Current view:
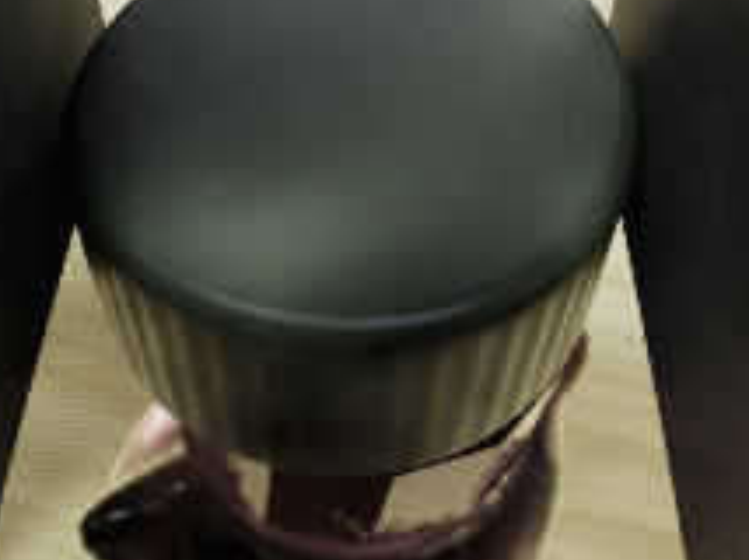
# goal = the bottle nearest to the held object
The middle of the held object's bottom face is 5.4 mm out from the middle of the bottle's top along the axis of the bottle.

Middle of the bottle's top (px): (369, 283)
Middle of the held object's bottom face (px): (349, 244)
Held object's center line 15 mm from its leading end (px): (345, 129)
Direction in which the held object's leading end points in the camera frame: [-0.01, 0.66, 0.75]
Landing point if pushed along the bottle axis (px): (342, 281)
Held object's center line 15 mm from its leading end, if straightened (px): (375, 119)
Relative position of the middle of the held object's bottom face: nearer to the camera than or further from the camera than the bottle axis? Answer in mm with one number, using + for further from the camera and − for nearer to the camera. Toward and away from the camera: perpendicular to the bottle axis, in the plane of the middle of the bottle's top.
-0.4
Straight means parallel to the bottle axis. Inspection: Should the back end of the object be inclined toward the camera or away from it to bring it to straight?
The back end should be inclined 5° away from the camera.
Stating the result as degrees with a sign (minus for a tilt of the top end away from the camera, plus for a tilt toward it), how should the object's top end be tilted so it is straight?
-5°
